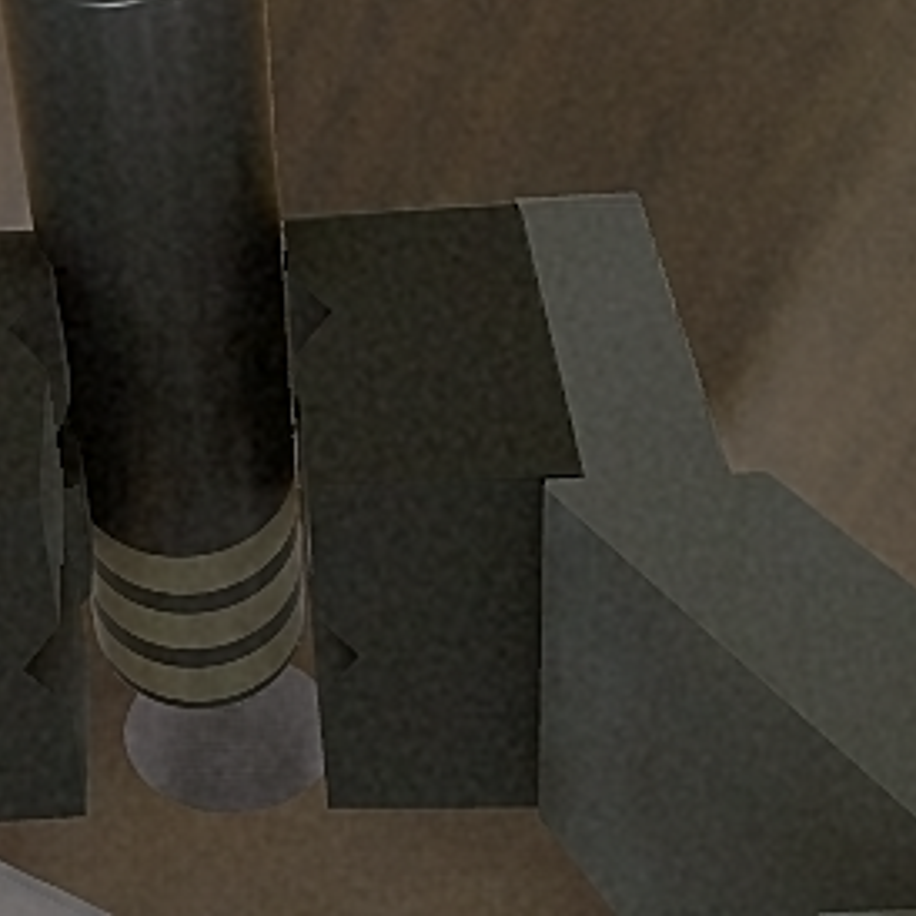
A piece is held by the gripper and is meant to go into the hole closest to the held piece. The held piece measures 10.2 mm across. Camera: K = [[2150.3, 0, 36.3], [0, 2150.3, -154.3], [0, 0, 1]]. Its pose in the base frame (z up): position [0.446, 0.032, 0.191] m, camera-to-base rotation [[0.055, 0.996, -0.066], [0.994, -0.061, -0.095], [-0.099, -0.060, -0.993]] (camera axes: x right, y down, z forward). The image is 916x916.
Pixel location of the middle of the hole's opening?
(230, 728)
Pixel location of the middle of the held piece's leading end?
(201, 631)
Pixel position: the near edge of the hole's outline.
(238, 813)
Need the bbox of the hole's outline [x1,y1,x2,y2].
[125, 651, 337, 813]
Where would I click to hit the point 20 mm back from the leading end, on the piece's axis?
(171, 356)
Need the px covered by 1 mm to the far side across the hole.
14.7
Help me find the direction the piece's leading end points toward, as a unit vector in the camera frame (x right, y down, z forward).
[0.11, 0.81, 0.57]
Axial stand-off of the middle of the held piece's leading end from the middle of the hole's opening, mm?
9 mm
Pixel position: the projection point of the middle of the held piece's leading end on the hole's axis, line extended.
(220, 590)
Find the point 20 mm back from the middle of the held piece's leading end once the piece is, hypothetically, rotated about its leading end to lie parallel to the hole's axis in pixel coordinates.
(173, 287)
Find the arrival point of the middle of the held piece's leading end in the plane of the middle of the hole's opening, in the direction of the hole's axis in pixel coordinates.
(212, 771)
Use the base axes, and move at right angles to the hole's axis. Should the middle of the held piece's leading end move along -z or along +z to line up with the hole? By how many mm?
3 mm -z
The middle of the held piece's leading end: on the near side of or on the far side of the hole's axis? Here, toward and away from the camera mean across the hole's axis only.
Near side
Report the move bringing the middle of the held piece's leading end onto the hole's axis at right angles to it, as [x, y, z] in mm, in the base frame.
[-1.2, 1.0, -2.5]
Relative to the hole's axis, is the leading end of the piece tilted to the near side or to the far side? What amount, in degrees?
13 deg to the far side
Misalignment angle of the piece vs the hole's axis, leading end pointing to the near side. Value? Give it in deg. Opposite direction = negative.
-13
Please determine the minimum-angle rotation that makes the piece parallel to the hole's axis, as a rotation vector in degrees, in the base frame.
[0, -13, 0]
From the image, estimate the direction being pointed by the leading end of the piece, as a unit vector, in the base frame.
[0.78, 0.00, -0.63]
